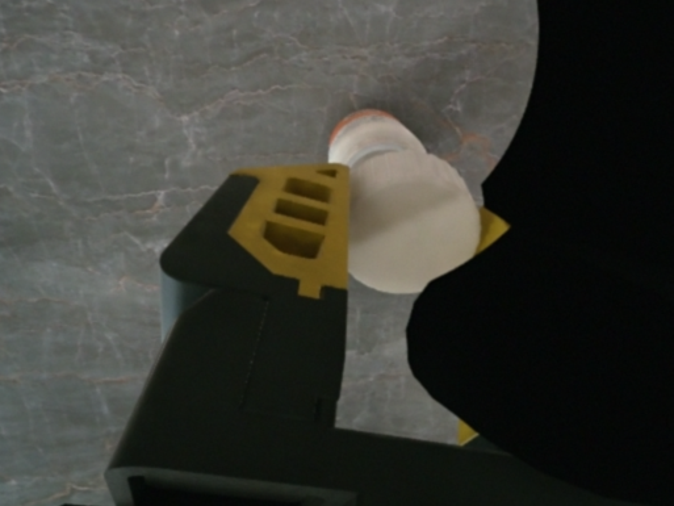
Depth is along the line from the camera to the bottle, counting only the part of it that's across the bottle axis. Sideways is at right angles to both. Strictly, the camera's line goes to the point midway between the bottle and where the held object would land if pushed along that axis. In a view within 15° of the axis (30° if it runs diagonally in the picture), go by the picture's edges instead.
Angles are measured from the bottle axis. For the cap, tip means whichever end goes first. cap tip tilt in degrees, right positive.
6
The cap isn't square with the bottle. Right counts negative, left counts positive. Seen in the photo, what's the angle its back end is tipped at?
6°
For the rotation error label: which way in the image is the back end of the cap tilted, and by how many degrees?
Left, 6°
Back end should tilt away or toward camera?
toward
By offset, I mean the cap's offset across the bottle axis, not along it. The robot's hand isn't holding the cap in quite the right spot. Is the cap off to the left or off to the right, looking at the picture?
It's off to the right.
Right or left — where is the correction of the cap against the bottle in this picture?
Left
